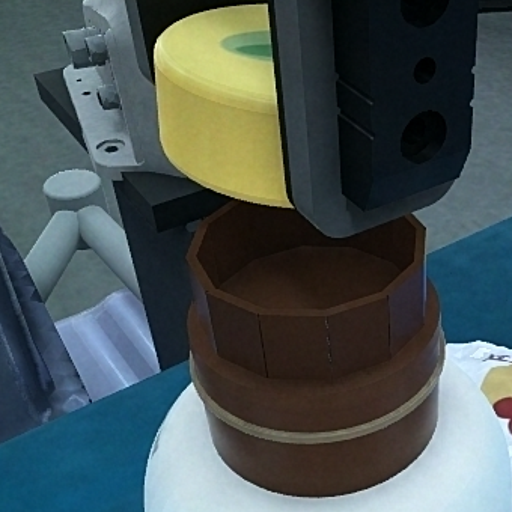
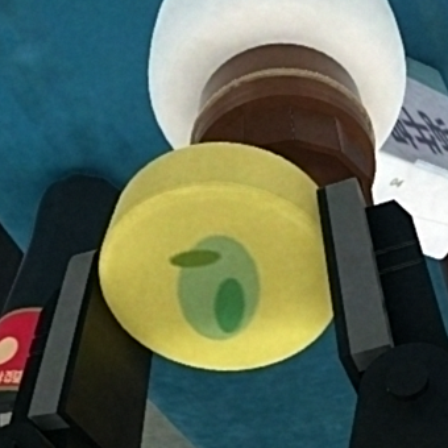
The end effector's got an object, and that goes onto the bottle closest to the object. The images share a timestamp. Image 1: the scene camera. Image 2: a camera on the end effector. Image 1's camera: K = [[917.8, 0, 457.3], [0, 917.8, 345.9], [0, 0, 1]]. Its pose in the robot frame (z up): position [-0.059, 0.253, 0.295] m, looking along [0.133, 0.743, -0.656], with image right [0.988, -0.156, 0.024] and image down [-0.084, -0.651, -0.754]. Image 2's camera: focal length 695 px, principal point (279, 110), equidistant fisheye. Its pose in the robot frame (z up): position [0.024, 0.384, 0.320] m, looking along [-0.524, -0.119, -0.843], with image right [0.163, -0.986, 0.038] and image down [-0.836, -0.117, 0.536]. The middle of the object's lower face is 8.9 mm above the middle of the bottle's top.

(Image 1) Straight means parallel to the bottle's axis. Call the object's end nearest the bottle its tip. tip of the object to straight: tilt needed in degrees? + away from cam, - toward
+3.4°
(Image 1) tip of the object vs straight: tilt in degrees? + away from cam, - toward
-3.4°
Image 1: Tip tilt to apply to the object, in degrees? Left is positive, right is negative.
-6.1°
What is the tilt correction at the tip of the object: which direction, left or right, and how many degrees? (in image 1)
Right, 6.1°
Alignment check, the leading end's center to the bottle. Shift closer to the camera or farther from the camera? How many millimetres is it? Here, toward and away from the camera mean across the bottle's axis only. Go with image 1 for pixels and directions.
Closer, 11.8 mm
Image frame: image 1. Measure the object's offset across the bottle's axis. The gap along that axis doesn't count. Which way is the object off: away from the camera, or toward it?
away
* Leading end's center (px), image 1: (303, 146)
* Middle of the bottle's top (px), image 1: (309, 242)
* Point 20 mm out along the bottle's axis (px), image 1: (296, 115)
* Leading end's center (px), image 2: (224, 237)
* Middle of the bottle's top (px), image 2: (286, 212)
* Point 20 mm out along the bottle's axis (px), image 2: (292, 289)
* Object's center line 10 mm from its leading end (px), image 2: (220, 272)
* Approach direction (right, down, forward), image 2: [-0.04, -0.54, 0.84]
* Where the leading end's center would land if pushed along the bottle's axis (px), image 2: (225, 205)
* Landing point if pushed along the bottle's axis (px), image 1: (308, 198)
